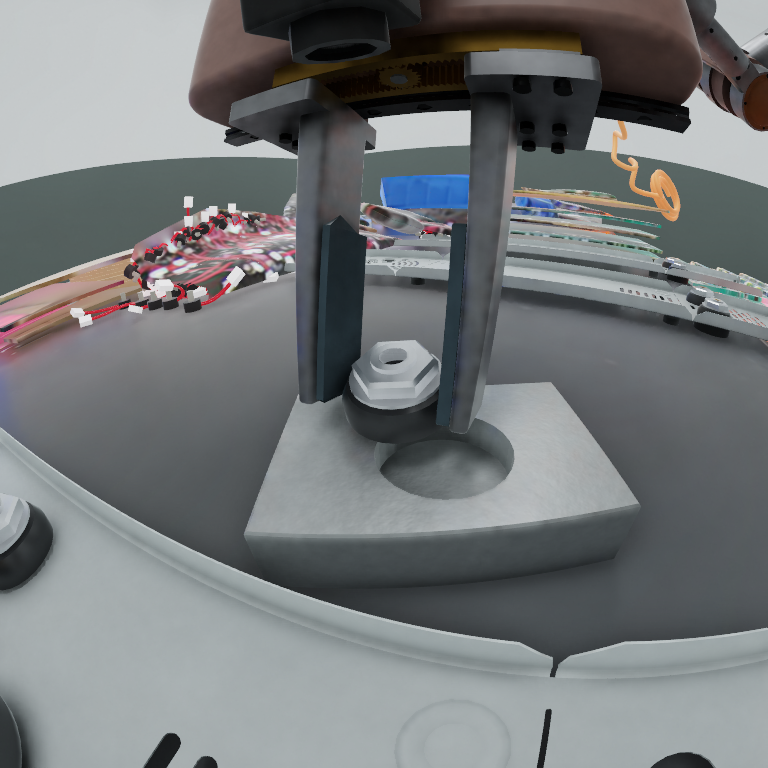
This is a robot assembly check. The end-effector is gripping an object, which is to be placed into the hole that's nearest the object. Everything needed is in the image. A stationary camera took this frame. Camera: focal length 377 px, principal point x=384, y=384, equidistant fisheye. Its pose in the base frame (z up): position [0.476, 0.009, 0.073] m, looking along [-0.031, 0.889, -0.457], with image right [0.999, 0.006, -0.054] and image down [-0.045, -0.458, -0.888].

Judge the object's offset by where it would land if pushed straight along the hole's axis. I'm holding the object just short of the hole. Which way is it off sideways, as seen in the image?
Left.

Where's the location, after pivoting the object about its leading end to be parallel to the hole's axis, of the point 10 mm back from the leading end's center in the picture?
x=398, y=367

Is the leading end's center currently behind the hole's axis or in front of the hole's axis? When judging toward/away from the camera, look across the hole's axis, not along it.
Behind

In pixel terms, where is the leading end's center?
x=399, y=401

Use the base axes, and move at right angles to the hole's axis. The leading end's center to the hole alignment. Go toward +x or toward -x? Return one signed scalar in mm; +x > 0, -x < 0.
10.0

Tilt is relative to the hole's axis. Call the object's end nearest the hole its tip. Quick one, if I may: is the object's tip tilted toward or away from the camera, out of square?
Away

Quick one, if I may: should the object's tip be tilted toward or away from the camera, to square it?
Toward

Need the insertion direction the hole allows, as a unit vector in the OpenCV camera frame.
[0.05, 0.89, 0.46]

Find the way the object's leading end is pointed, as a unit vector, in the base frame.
[0.08, 0.21, -0.97]

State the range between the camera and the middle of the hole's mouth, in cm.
9.0 cm

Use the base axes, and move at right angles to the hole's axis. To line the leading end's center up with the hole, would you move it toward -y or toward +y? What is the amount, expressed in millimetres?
16.4 mm -y

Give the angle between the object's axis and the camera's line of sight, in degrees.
48

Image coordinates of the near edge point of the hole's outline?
x=448, y=499

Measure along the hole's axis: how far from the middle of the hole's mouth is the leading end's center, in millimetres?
4.3 mm

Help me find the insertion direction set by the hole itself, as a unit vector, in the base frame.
[0.00, 0.00, -1.00]

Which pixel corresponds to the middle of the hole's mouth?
x=444, y=449

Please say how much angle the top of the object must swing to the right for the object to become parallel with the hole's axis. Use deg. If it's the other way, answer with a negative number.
4

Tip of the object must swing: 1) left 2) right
1
